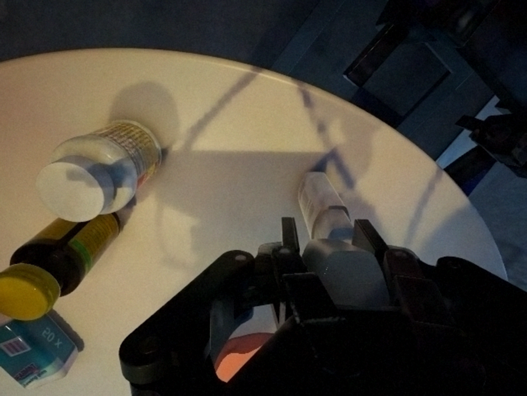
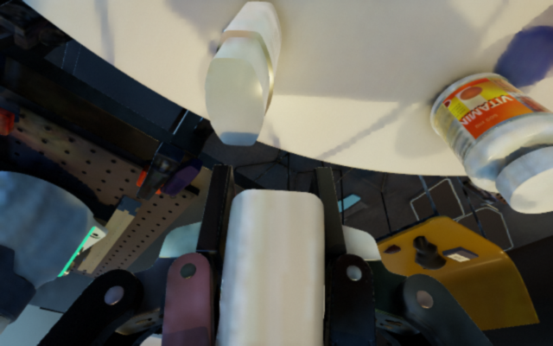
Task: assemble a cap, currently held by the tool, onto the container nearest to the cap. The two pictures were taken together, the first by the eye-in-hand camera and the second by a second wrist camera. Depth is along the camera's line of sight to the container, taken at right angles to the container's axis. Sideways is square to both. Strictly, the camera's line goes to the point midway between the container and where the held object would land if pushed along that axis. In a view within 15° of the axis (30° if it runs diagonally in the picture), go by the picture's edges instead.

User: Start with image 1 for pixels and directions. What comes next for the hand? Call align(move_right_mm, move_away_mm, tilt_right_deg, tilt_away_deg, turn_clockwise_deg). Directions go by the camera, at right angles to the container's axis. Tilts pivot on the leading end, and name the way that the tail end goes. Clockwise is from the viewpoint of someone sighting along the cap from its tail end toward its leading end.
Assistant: align(13.8, 19.3, -10, 26, 0)
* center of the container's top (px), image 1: (340, 254)
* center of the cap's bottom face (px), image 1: (324, 283)
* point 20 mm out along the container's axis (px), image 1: (348, 274)
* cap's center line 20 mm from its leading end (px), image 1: (335, 295)
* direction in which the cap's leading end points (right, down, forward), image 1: [-0.02, 0.04, 1.00]
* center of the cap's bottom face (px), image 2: (277, 209)
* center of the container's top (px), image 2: (235, 107)
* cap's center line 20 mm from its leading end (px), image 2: (273, 274)
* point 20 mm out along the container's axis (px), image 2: (225, 134)
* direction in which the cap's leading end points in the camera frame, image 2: [0.06, -0.94, 0.34]
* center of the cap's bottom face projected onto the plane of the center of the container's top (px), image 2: (281, 135)
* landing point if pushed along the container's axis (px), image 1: (311, 238)
